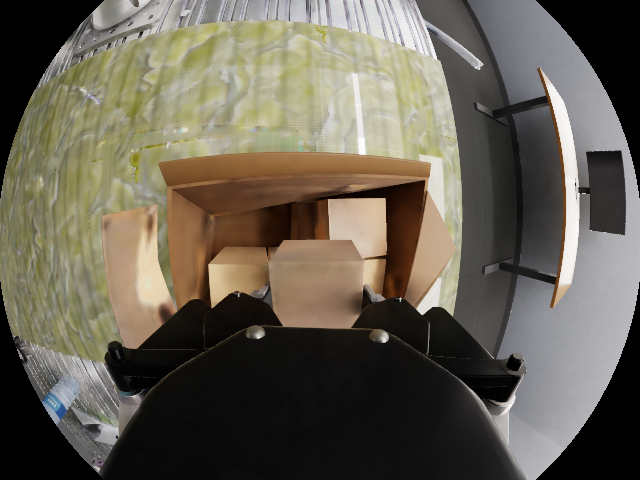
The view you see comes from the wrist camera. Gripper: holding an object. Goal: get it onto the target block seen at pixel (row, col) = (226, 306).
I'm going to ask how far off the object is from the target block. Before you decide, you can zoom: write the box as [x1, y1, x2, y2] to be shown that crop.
[250, 170, 410, 330]
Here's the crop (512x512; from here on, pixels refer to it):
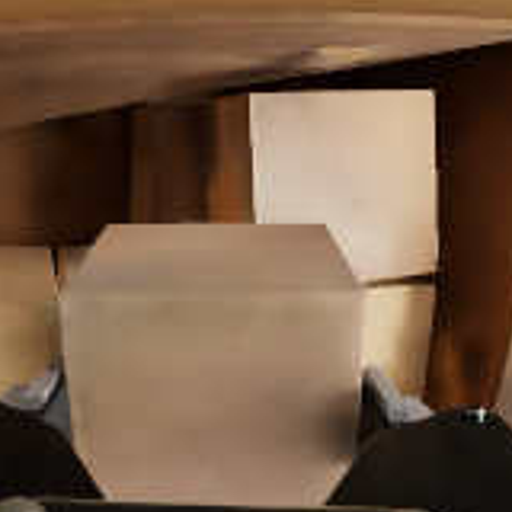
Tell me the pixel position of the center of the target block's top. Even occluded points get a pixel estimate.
[180, 181]
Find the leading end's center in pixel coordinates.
[218, 323]
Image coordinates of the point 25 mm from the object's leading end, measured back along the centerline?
[219, 363]
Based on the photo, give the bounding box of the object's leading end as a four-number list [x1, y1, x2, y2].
[107, 222, 329, 413]
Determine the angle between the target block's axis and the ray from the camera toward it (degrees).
13
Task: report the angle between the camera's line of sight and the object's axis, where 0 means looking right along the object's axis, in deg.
23
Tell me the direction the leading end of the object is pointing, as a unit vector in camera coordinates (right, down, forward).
[-0.02, -0.25, 0.97]
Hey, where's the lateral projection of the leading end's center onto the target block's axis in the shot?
[231, 197]
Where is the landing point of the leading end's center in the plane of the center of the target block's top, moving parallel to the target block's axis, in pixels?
[171, 277]
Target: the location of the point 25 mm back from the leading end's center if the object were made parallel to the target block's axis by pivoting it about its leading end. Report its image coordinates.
[246, 350]
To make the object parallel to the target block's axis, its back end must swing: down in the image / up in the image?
up
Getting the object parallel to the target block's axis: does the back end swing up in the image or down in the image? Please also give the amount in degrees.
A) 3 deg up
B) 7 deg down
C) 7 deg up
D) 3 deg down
C
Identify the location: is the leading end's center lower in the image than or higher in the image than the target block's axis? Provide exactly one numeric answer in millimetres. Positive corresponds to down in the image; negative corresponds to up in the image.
+34
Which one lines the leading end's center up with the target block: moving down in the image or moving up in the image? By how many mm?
34 mm up
